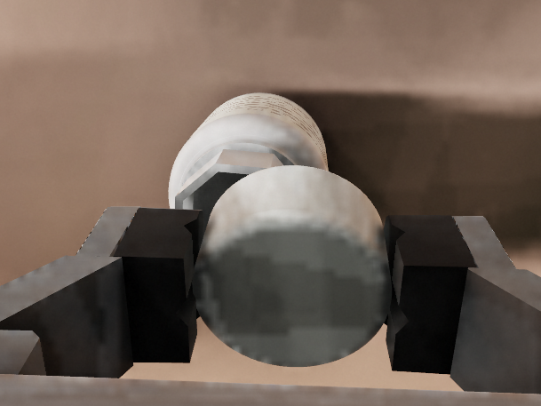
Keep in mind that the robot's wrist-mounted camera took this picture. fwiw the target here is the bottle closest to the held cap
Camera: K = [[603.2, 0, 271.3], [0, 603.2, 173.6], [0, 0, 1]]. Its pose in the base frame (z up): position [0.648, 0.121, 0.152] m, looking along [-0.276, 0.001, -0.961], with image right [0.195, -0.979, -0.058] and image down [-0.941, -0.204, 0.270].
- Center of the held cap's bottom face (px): (294, 241)
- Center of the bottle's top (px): (238, 228)
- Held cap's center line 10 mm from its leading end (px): (291, 280)
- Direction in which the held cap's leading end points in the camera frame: [0.08, -0.50, 0.86]
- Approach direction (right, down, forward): [0.06, -0.27, 0.96]
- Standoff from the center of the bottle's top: 4.1 mm
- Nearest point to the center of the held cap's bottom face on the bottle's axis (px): (235, 237)
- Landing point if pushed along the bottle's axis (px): (295, 232)
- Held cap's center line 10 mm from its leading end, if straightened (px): (293, 266)
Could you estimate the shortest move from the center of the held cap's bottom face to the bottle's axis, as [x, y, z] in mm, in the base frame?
[-1.4, 9.8, 0.0]
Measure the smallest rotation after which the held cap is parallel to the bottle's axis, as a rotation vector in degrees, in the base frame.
[-1, 14, 0]
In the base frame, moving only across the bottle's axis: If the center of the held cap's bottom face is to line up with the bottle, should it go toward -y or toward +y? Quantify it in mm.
+y, 9.8 mm
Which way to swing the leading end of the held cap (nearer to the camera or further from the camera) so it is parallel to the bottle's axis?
Further
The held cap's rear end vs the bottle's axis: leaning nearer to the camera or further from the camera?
Further
